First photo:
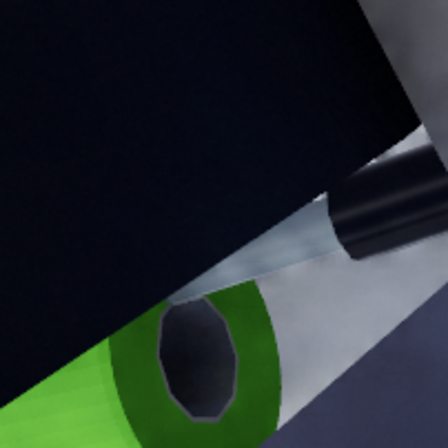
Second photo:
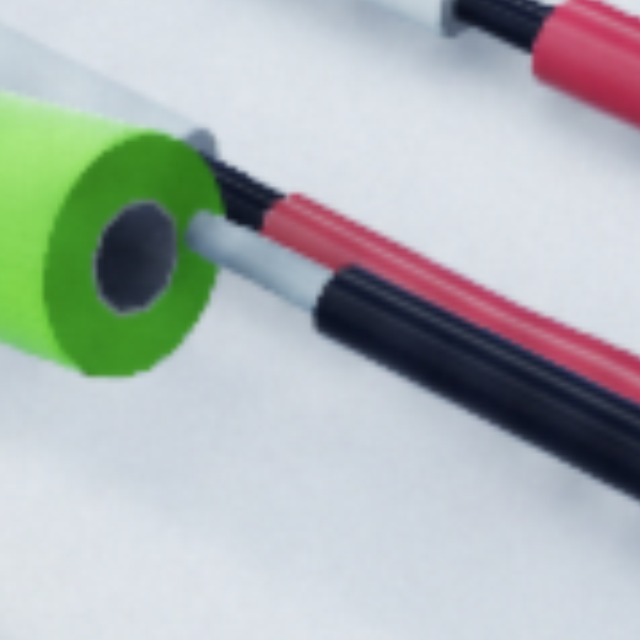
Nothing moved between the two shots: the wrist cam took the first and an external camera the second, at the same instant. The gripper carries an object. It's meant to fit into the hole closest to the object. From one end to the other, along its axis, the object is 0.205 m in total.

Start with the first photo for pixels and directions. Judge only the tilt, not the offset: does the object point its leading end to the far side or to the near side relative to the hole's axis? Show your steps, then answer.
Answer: If it were straight, the object would be seen about 53° from end-on
It's seen about 62° from end-on
Its rear end leans 62 - 53 = 9° to the far side, so its leading end points to the near side
=> near side
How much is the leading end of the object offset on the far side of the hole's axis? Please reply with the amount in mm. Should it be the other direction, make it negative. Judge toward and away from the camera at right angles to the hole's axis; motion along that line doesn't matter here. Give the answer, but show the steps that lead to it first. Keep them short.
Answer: The first photo: leading end at [167, 280], hole at [198, 357]
The second photo: leading end at [199, 229], hole at [136, 258]
Let g be the gap along the axis, d the offset away from the first photo's camera, and s the offset downward in the first photo
s ≈ -3.9 mm
In the first photo it looks -0.7 mm out along the axis: 0.8 g + 0.6 d + 0.01 s = -0.7
In the second photo it looks -2.4 mm across the axis (down is positive): 0.98 d + 0.18 s = -2.4
Solving: g = 0.5 mm, d = -1.7 mm
=> -1.7
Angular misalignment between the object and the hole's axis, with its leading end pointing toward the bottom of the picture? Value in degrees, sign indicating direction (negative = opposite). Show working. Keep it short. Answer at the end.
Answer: Leading end at [167, 280]
10 mm back along its center line: [348, 219]
If it were straight, that would be at [336, 238]
The difference has a component of 16.8 px toward the top of the picture
At about 21.94 px/mm, that's 16.8 / 21.94 = 0.8 mm
Its rear end leans asin(0.8 / 10) = 5° that way, so its leading end points toward the bottom of the picture
=> +5
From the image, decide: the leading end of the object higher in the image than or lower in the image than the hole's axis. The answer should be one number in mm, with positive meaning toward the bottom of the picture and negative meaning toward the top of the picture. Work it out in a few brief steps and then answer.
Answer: Leading end at [167, 280], hole at [198, 357]
Gap along the axis ≈ 0.5 mm
Pushed straight in, it lands at [158, 282]
Its miss has a component of 81.6 px toward the top of the picture
Scale that way ≈ 21.04 px/mm
Offset = 81.6 / 21.04 = 3.9 mm
=> -3.9
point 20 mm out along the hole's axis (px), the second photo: [429, 349]
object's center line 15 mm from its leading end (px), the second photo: [414, 340]
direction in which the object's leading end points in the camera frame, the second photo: [-0.67, -0.45, 0.59]
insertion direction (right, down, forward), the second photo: [-0.65, -0.30, 0.70]
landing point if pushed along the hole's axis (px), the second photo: [192, 227]
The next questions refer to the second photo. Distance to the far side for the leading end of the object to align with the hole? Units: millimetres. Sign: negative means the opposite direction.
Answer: -3.5
